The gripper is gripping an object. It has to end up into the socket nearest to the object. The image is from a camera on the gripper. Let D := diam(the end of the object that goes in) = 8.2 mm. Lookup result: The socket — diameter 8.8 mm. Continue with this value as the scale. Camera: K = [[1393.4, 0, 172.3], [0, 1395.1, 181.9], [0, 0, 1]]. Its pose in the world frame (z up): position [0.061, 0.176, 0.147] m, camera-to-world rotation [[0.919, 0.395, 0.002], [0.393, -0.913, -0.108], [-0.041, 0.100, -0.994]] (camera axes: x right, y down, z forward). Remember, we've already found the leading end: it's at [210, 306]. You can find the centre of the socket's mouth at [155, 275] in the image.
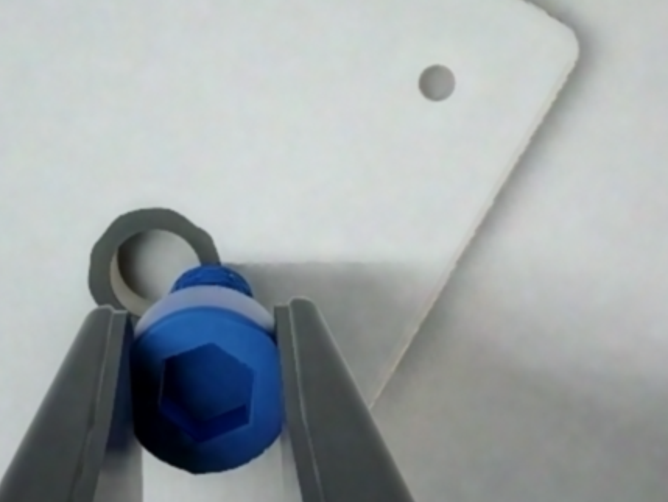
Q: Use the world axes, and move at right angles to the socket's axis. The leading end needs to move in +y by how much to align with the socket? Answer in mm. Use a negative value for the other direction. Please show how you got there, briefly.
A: Move right ≈ -5.3 mm, along [0.92, 0.39, 0.00]
Move down in the image ≈ -2.7 mm, along [0.39, -0.92, 0.00]
y: -5.3 × 0.39 + -2.7 × -0.92 = 0.4 mm
Final answer: 0.4
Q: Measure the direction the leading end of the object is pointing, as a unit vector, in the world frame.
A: [-0.02, 0.03, -1.00]
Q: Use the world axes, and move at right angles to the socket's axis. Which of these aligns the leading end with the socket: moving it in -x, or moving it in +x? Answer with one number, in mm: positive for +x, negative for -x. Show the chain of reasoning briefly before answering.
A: Move right ≈ -5.3 mm, along [0.92, 0.39, 0.00]
Move down in the image ≈ -2.7 mm, along [0.39, -0.92, 0.00]
x: -5.3 × 0.92 + -2.7 × 0.39 = -5.9 mm
Final answer: -5.9
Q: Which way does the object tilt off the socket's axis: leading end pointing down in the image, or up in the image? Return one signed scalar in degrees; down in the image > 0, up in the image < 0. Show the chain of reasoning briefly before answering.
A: Leading end at [210, 306]
20 mm back along its center line: [207, 362]
If it were straight, that would be at [207, 353]
The difference has a component of 9.1 px down in the image
At about 12.33 px/mm, that's 9.1 / 12.33 = 0.7 mm
Its back end leans asin(0.7 / 20) = 2° that way, so its leading end points up in the image
Final answer: -2
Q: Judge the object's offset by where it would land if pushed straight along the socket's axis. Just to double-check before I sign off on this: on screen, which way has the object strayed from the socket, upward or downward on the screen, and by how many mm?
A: Downward, 2.7 mm
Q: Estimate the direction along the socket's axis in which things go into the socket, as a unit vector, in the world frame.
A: [0.00, 0.00, -1.00]
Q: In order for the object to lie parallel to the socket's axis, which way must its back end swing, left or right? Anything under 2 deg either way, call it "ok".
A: ok
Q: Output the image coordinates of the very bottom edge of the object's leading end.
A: [210, 349]
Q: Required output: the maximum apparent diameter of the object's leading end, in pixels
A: 89 px
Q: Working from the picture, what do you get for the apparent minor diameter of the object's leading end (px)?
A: 85 px
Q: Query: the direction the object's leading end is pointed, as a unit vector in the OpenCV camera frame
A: [0.04, -0.14, 0.99]
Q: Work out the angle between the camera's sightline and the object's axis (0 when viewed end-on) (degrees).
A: 13 deg
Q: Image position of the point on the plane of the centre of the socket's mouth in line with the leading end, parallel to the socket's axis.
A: [210, 303]
